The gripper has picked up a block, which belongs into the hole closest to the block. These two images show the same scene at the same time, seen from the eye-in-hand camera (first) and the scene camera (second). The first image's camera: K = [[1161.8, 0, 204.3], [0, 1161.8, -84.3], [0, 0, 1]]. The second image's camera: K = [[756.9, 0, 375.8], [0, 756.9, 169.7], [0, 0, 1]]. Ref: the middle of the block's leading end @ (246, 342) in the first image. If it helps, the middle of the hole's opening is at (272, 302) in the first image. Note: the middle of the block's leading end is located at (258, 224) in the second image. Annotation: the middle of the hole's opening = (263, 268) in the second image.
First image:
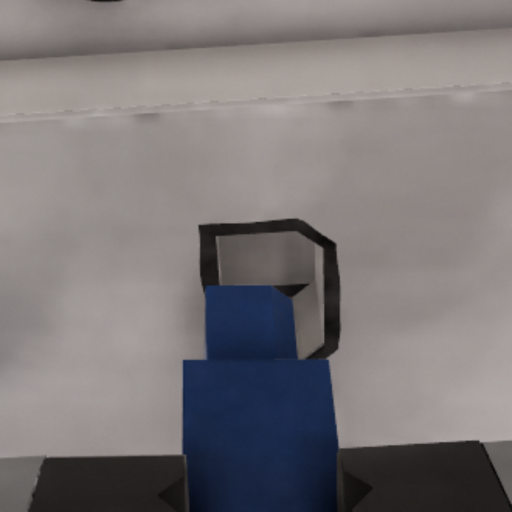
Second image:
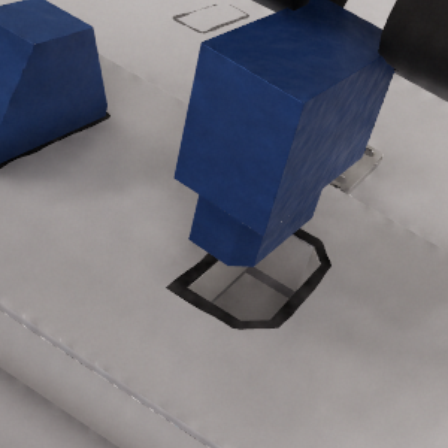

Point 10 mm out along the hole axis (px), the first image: (281, 394)
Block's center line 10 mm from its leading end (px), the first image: (251, 447)
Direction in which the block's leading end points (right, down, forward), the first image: [-0.01, -0.57, 0.82]
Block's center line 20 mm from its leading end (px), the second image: (300, 82)
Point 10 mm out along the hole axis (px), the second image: (288, 204)
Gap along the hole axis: 5 mm
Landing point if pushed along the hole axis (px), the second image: (247, 255)
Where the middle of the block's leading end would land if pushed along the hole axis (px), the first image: (243, 299)

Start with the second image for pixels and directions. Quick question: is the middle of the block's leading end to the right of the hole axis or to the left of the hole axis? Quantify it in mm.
Left, 2 mm

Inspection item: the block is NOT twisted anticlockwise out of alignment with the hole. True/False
True

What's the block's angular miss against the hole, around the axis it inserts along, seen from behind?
4 degrees clockwise

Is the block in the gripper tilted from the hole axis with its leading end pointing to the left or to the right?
Right

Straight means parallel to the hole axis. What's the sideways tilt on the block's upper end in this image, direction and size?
Left, 2°

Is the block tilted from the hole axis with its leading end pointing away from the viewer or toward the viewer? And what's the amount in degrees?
Away, 4°

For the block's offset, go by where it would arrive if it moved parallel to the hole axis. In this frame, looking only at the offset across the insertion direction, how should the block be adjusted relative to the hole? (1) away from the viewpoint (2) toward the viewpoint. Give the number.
2

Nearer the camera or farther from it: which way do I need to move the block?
Nearer the camera.

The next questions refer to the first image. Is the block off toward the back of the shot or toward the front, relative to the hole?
Toward the front

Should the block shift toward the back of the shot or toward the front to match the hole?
Toward the back
